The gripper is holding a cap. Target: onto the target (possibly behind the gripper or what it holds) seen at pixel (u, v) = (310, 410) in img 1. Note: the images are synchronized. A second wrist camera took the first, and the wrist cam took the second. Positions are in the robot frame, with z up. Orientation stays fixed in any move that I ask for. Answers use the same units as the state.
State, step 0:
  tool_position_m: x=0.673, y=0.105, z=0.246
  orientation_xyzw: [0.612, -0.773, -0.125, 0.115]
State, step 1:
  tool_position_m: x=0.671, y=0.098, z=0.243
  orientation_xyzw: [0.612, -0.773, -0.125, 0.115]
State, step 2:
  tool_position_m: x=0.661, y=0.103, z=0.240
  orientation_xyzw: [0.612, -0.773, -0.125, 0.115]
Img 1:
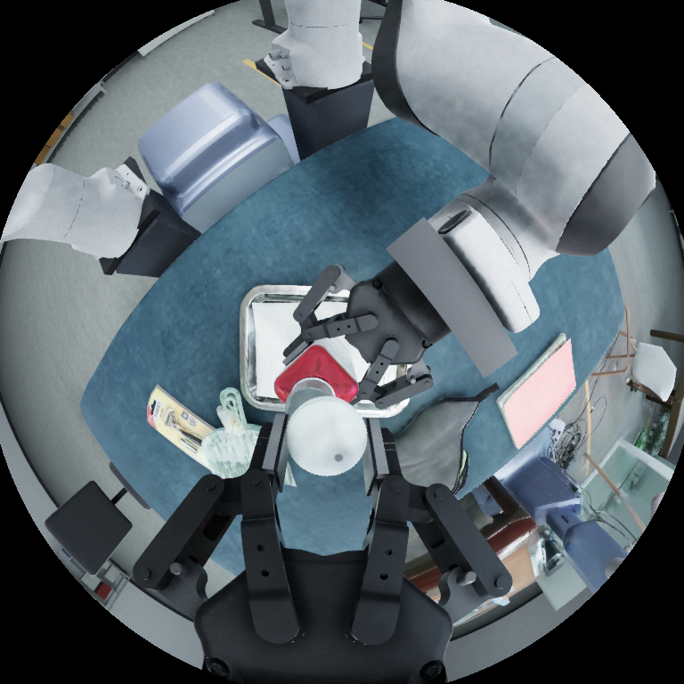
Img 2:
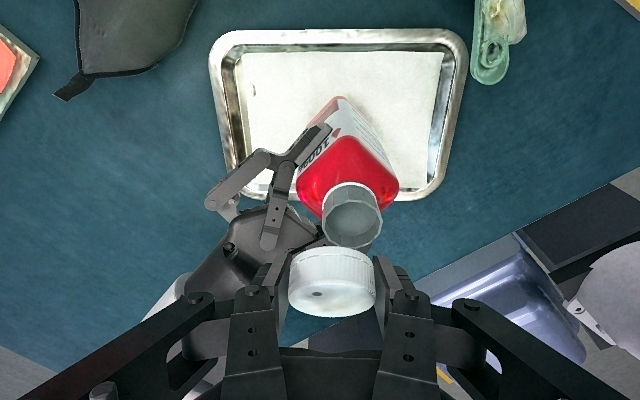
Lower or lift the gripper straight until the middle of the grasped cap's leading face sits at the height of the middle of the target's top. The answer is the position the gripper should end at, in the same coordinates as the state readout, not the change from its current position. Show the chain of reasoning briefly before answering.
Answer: Now at x=0.661, y=0.103, z=0.240
Move by x=0.000, y=0.000, z=-0.032
x: 0.661 + 0.000 = 0.661
y: 0.103 + 0.000 = 0.103
z: 0.240 - 0.032 = 0.208
So: x=0.661, y=0.103, z=0.208
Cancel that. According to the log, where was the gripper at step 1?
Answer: x=0.671, y=0.098, z=0.243
